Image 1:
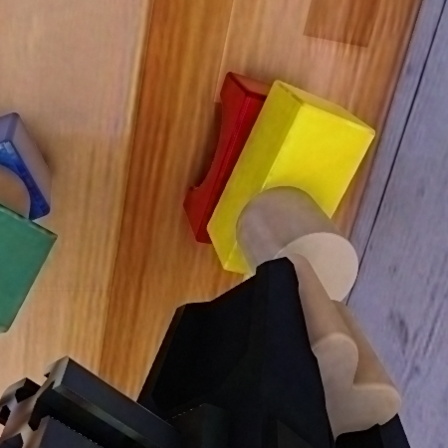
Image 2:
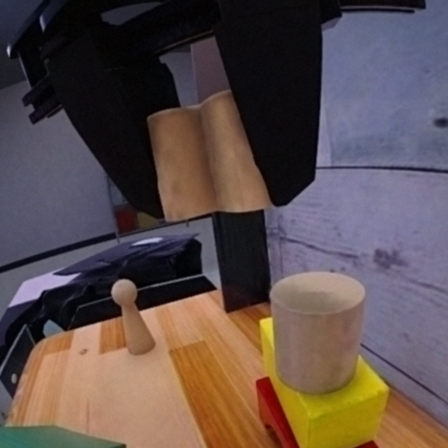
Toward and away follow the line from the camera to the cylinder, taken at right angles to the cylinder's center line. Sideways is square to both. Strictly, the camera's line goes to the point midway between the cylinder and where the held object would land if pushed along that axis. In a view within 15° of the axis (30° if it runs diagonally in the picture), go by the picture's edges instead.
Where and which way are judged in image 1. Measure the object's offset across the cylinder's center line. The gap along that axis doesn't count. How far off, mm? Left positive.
12.0 mm
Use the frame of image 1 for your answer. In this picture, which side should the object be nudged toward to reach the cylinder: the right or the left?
It should be nudged toward the right.
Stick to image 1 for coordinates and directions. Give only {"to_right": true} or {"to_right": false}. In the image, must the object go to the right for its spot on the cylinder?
{"to_right": true}
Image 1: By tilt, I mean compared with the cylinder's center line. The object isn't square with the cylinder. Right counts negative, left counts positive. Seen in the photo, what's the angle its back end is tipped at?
3°
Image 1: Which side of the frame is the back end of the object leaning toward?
Left
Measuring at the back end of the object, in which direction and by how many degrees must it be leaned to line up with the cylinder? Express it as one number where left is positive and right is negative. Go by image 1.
-3°
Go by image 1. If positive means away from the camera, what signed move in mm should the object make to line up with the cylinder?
+19.0 mm
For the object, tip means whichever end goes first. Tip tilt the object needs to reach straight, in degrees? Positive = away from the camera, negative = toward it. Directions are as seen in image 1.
-2°
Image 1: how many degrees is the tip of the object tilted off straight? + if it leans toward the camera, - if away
-2°
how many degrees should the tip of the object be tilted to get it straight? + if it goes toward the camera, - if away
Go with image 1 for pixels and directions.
+2°
